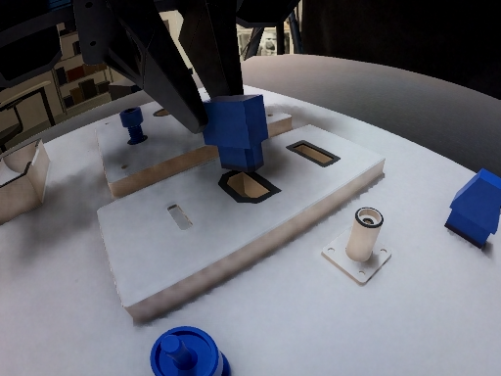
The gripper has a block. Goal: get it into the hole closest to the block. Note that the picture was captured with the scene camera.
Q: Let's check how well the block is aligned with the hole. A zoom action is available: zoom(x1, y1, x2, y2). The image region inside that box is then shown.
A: zoom(170, 50, 330, 210)
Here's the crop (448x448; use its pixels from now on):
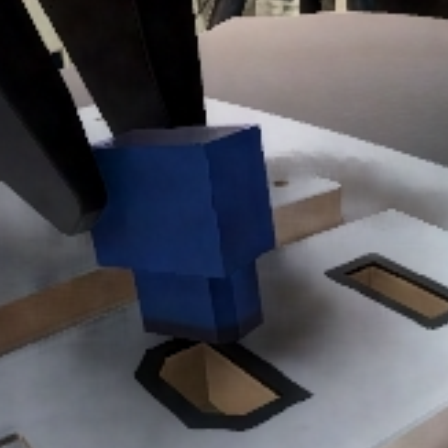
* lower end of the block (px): (197, 326)
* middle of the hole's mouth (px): (210, 377)
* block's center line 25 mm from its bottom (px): (167, 148)
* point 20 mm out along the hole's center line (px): (197, 238)
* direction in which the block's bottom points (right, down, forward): [0.14, 0.86, 0.48]
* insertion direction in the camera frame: [0.07, 0.81, 0.59]
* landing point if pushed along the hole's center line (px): (199, 347)

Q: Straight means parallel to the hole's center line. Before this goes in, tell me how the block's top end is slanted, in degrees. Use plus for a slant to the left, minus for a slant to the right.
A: +3.7°

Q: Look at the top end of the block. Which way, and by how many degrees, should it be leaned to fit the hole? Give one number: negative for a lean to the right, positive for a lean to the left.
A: -3.7°

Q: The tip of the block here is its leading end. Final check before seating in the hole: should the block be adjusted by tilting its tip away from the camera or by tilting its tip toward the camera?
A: It should be adjusted by tilting its tip 7.0° away from the camera.

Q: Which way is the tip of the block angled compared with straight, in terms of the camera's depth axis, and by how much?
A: Toward the camera, 7.0°

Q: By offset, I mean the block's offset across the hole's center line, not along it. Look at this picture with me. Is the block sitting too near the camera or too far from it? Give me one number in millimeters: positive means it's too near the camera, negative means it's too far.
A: -7.6 mm

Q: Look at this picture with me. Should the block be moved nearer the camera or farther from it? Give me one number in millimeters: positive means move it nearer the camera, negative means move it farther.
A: +7.6 mm
